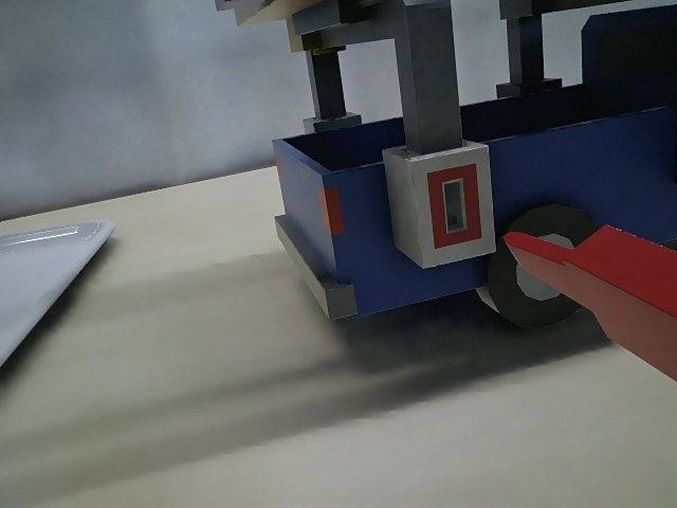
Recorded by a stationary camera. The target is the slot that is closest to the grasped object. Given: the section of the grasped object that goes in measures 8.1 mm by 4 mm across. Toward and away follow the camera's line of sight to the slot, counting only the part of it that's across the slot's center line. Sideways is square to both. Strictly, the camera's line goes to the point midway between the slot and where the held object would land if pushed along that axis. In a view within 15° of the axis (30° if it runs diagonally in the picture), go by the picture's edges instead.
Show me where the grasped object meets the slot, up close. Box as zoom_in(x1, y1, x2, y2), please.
zoom_in(410, 80, 650, 320)
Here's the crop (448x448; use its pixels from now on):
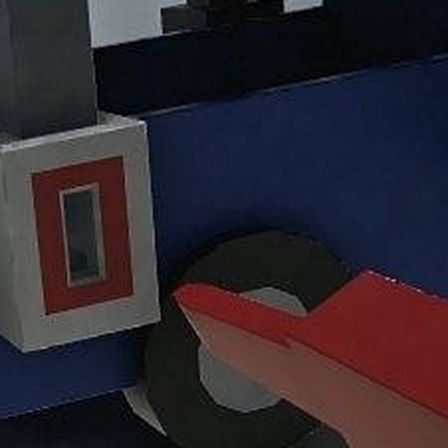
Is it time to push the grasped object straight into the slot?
Not yet. Turn the grasped object 26 degrees clockwise, as seen from its rear end. Shift the grasped object 2 mm toward the top of the picture and 1 mm nearer to the camera. Then push it straight in.
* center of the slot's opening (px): x=83, y=236
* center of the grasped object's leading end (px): x=189, y=307
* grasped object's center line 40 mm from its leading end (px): x=412, y=431
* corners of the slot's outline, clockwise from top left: x=62, y=193, x=96, y=186, x=103, y=277, x=71, y=284
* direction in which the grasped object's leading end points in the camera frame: [-0.22, -0.28, 0.93]
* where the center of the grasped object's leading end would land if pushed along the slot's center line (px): x=82, y=249
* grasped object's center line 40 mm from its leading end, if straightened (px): x=415, y=430
